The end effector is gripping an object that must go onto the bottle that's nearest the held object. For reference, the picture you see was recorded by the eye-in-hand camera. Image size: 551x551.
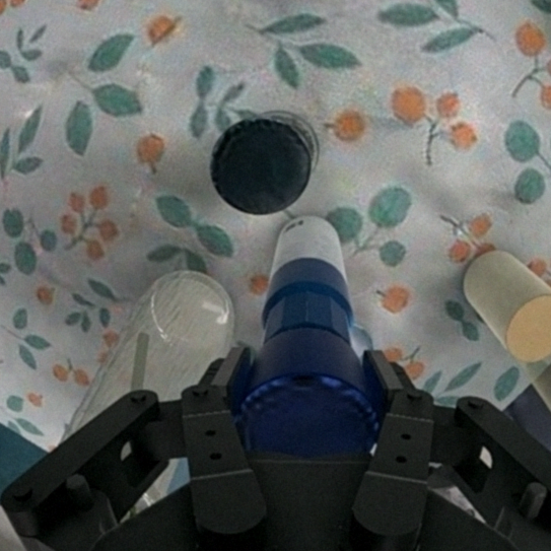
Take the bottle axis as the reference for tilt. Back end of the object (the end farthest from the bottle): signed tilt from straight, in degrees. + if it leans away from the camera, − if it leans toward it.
-3°
